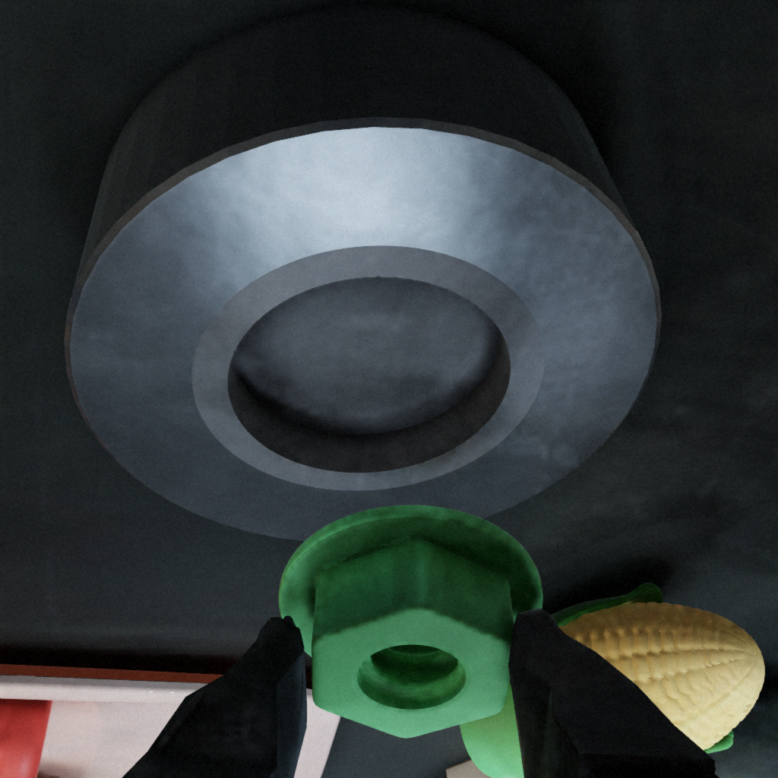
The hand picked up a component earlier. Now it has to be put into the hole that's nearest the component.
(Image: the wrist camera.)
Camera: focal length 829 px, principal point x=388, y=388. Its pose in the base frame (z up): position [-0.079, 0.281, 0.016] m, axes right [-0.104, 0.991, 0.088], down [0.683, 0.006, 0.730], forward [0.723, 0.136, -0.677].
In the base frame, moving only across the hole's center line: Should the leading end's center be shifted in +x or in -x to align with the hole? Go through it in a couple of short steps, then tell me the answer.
Move right ≈ -2.2 mm, along [-0.17, 0.99, 0.00]
Move away from the camera ≈ -17.3 mm, along [0.99, 0.17, 0.00]
x: -2.2 × -0.17 + -17.3 × 0.99 = -16.8 mm
Answer: -x
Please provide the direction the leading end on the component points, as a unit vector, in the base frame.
[0.17, 0.11, -0.98]
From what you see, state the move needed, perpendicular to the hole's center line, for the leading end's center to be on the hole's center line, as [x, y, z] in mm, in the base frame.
[-16.7, -5.1, 0.0]
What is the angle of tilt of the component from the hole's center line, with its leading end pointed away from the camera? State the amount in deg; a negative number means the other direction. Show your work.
If it were straight, the component would be seen about 61° from end-on
It's seen about 51° from end-on
Its tail end leans 61 - 51 = 10° toward the camera, so its leading end points away from the camera
Answer: 10
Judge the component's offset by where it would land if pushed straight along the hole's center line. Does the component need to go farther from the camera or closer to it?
Closer to the camera, by 17.3 mm.
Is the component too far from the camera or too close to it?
Too far from the camera, by 17.3 mm.
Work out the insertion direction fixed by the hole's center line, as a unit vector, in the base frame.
[0.00, 0.00, -1.00]
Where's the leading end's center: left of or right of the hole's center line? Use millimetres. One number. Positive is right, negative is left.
2.2
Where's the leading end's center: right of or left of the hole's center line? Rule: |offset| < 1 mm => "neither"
right
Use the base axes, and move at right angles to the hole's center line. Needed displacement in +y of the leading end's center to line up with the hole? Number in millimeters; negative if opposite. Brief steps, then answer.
Move right ≈ -2.2 mm, along [-0.17, 0.99, 0.00]
Move away from the camera ≈ -17.3 mm, along [0.99, 0.17, 0.00]
y: -2.2 × 0.99 + -17.3 × 0.17 = -5.1 mm
Answer: -5.1
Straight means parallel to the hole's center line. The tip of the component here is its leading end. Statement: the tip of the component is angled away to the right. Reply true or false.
true
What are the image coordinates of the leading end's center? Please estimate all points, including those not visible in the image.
x=410, y=595
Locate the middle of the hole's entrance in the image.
x=370, y=386
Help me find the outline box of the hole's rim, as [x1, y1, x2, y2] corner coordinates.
[228, 277, 510, 472]
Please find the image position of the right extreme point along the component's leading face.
x=541, y=589
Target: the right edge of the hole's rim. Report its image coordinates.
x=510, y=371
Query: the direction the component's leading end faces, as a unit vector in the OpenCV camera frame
[0.01, -0.60, 0.80]
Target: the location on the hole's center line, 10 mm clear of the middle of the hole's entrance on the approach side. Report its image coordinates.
x=376, y=444
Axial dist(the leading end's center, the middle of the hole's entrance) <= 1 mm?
no
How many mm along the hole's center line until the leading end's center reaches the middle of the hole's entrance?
22.1 mm
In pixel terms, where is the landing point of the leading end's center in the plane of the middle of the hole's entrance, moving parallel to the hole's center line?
x=394, y=463
